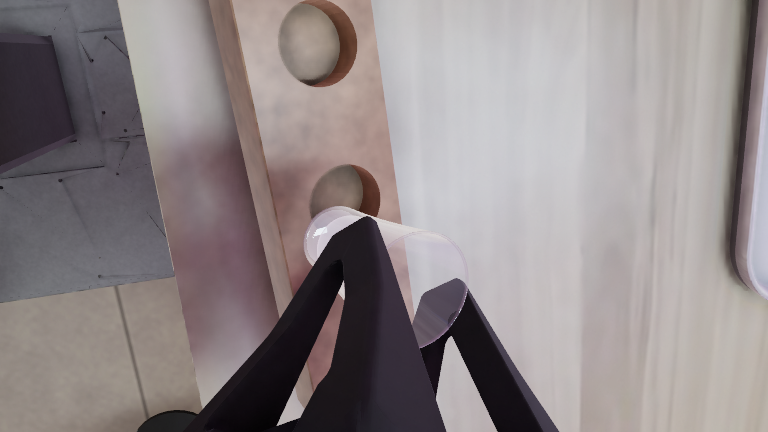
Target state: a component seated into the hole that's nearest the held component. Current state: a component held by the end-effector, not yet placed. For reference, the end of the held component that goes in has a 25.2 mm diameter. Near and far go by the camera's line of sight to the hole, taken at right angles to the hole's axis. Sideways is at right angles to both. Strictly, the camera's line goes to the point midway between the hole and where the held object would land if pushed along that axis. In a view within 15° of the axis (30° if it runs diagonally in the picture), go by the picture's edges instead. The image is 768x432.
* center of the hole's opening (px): (346, 203)
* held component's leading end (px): (334, 238)
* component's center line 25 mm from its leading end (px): (367, 260)
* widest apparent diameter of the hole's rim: 78 px
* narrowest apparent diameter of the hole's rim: 69 px
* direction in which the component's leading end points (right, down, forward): [-0.48, -0.23, 0.85]
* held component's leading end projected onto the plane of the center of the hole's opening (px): (322, 231)
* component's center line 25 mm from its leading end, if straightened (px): (367, 259)

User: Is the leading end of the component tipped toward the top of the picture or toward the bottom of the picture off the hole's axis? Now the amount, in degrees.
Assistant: 1° up

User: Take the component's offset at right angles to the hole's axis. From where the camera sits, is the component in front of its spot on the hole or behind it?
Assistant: in front

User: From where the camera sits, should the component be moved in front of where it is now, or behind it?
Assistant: behind
